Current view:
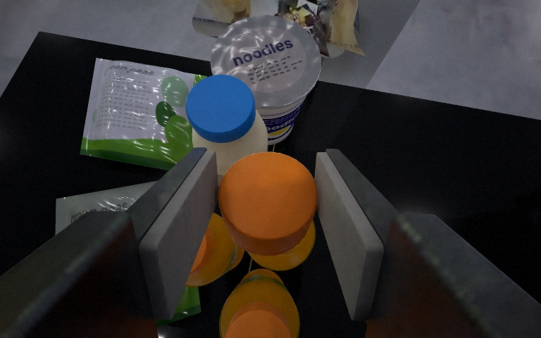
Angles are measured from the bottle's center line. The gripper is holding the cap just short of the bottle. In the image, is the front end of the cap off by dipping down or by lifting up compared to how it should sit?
down
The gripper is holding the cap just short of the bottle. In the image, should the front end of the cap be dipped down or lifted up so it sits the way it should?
up
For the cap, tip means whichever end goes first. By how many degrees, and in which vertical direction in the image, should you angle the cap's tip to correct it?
15° up
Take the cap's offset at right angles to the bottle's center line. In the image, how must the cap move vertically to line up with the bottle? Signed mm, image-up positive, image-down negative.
-2.1 mm
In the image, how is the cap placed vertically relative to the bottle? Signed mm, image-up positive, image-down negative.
+2.1 mm
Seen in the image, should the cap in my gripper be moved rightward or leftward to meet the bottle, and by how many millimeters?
Rightward, 8.5 mm
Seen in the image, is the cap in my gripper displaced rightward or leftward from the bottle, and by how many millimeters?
Leftward, 8.5 mm
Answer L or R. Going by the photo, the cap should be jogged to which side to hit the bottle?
R
